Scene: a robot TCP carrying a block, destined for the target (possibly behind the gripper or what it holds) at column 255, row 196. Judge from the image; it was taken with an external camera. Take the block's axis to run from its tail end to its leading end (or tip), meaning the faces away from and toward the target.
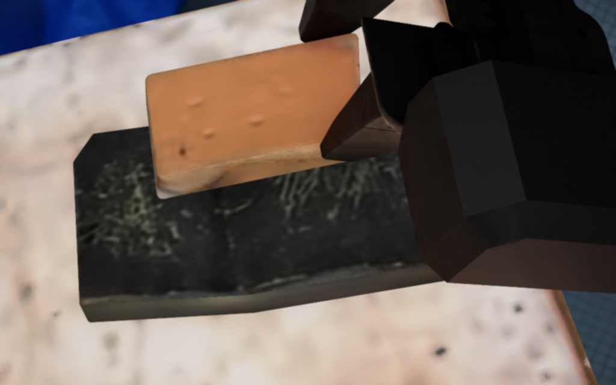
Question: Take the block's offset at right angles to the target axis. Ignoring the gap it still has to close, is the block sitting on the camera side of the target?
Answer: No
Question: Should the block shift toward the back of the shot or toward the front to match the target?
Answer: Toward the front
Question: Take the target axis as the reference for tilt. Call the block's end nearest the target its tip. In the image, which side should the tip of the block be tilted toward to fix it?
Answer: Left
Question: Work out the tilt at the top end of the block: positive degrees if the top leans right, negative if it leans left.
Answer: -5°
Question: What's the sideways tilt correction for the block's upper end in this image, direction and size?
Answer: Right, 5°
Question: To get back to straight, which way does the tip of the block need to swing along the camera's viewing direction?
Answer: Toward the camera
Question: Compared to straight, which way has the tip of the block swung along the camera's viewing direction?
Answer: Away from the camera
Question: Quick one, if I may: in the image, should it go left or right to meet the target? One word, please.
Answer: left
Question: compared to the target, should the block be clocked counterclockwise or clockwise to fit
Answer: clockwise
